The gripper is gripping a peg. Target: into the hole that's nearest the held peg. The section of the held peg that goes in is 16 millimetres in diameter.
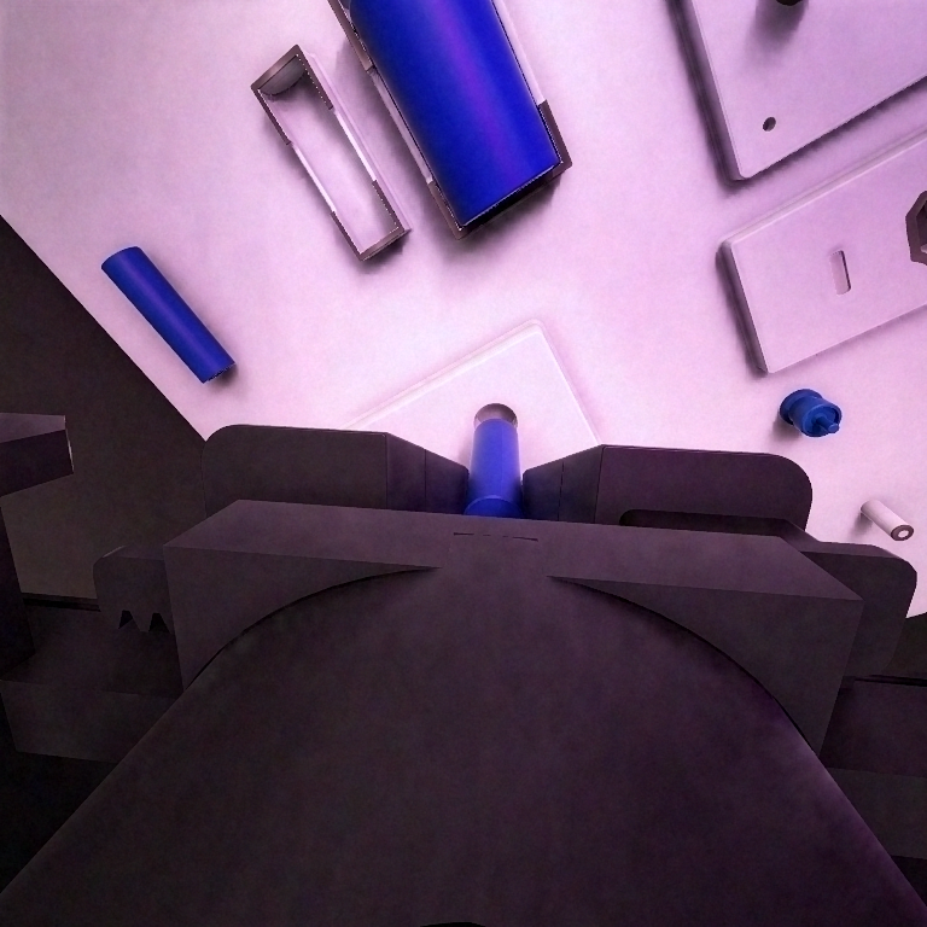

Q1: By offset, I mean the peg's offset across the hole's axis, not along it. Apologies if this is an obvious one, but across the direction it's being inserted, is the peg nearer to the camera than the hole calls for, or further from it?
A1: nearer

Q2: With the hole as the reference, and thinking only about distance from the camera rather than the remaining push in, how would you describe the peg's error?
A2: Closer to the camera than the target
